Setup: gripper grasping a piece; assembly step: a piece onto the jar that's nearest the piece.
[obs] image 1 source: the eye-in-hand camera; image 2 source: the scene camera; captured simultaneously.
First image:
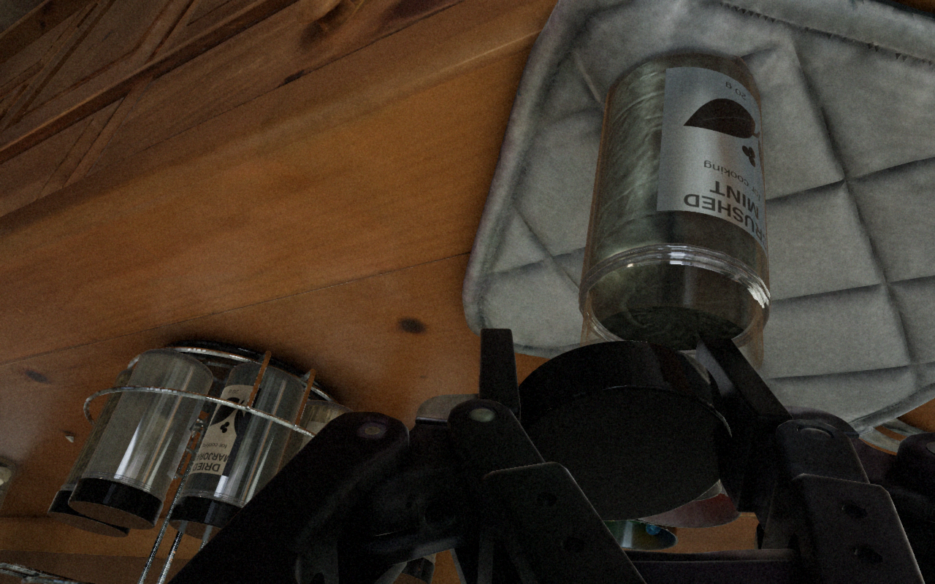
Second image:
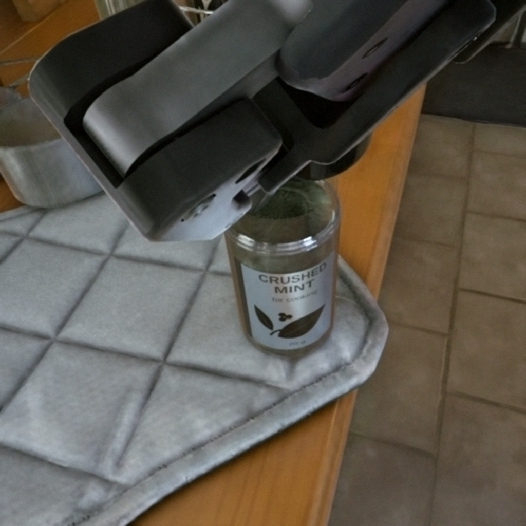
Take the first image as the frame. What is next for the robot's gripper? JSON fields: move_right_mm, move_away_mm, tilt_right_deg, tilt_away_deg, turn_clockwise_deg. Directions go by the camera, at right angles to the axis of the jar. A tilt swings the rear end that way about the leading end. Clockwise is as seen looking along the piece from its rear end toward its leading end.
{"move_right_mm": 11.1, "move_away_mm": 2.1, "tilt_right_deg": -12, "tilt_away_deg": 13, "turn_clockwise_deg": 0}
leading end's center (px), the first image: [612, 414]
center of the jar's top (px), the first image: [668, 354]
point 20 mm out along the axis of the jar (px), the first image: [664, 434]
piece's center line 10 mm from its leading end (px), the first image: [619, 452]
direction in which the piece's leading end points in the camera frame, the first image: [0.02, -0.65, 0.76]
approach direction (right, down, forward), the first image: [0.20, -0.81, 0.56]
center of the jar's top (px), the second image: [278, 180]
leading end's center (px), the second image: [303, 123]
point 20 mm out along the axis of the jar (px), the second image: [275, 130]
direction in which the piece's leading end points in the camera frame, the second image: [0.04, 0.39, 0.92]
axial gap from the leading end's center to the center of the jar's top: 17.5 mm
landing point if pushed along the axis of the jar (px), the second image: [303, 166]
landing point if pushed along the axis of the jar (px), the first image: [619, 345]
